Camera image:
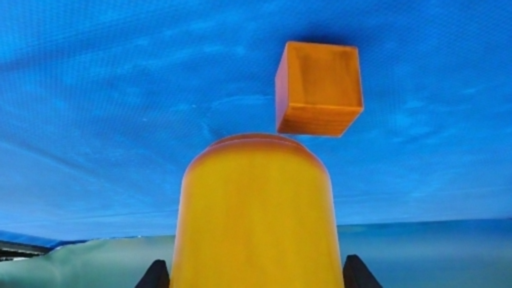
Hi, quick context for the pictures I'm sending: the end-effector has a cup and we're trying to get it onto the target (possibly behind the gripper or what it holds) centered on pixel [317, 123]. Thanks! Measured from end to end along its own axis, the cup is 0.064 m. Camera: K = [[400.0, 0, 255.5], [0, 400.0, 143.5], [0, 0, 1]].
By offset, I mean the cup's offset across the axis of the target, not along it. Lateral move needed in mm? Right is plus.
22 mm

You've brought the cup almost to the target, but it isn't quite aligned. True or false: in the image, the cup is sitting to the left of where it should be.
True

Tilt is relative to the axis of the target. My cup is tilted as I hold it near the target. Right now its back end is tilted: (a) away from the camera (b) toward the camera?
b

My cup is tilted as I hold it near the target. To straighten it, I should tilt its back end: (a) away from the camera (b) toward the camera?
a
